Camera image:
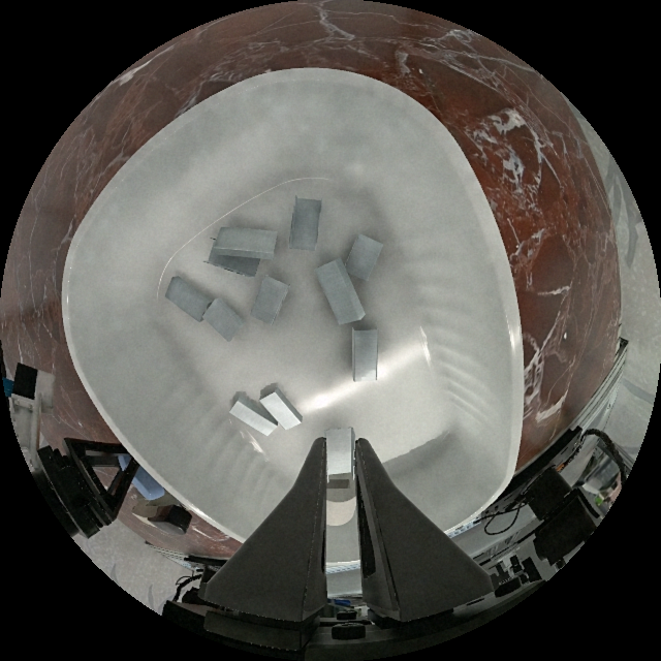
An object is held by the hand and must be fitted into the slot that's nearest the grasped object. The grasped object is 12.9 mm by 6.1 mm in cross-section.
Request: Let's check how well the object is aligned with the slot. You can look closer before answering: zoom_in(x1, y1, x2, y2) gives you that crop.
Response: zoom_in(280, 410, 410, 540)
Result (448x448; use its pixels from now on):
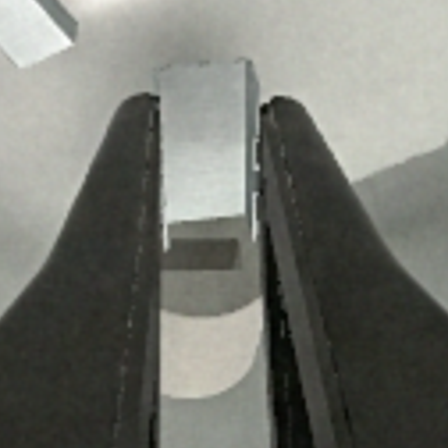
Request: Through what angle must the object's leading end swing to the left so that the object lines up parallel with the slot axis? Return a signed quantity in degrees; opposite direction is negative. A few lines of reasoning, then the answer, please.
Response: Leading end at (208, 230)
20 mm back along its center line: (205, 132)
If it were straight, that would be at (219, 141)
The difference has a component of 15.2 px to the left
At about 7.74 px/mm, that's 15.2 / 7.74 = 2.0 mm
Its rear end leans asin(2.0 / 20) = 6° that way, so its leading end points to the right
So: 6
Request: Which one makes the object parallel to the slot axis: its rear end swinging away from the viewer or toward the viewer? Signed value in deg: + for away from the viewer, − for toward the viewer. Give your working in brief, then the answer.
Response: If it were straight, the object would be seen about 37° from end-on
It's seen about 42° from end-on
Its rear end leans 42 - 37 = 5° away from the viewer, so its leading end points toward the viewer
So: -5
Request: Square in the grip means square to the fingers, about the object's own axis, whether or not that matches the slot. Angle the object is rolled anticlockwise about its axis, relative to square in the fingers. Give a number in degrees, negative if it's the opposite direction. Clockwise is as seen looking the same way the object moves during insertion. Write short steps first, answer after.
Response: Across its leading end, its midline runs from (163, 235) to (252, 225)
Square in the fingers, that would run from (162, 232) to (253, 228)
So it's rolled about 6° anticlockwise
So: 6
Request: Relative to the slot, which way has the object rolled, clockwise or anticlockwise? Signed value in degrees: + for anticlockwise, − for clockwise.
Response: 4
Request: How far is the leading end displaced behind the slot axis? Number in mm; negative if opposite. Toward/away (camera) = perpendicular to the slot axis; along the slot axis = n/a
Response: -6.5
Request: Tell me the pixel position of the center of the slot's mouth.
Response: (199, 254)
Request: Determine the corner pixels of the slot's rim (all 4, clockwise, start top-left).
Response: (157, 239), (239, 238), (243, 269), (158, 270)
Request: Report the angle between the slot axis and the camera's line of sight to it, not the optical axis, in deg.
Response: 35
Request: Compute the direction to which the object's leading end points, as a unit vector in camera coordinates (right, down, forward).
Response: [0.04, 0.98, 0.20]
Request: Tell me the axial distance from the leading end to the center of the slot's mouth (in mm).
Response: 15.8
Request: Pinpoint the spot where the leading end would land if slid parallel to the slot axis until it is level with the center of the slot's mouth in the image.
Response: (200, 286)
